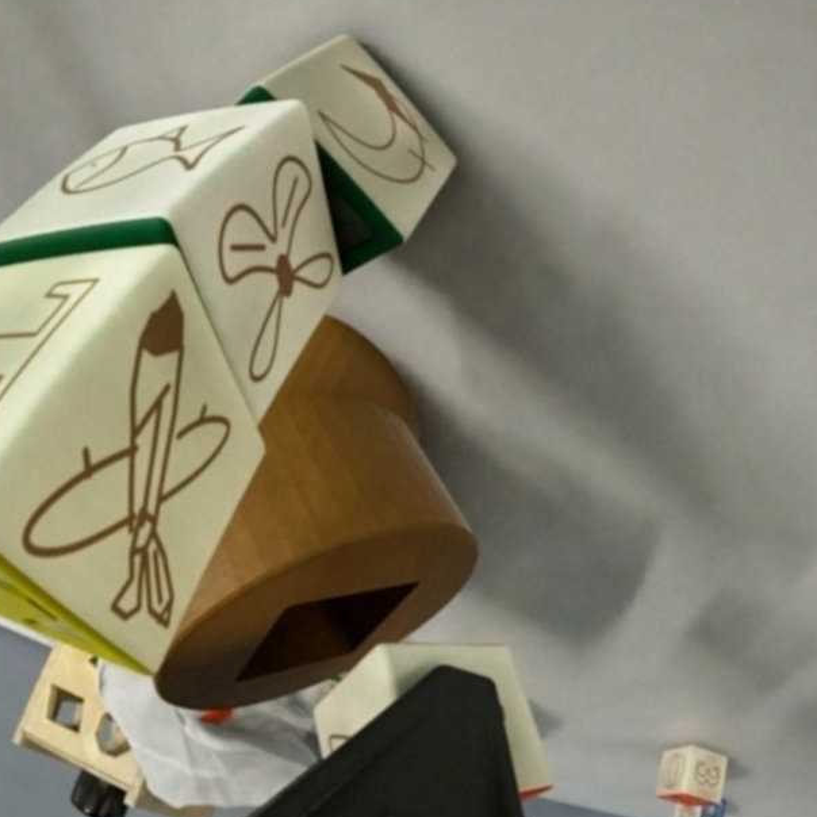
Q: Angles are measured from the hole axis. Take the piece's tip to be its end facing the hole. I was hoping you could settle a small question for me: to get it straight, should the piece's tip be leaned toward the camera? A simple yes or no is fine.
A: Yes

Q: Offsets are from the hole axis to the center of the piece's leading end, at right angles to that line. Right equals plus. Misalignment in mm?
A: 11.9 mm

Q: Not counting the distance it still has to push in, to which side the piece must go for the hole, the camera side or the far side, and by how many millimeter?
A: To the far side, 14.5 mm.

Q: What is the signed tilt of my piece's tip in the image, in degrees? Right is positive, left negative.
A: 12°

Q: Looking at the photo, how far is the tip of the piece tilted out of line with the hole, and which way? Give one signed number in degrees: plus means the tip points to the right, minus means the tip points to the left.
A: 12°
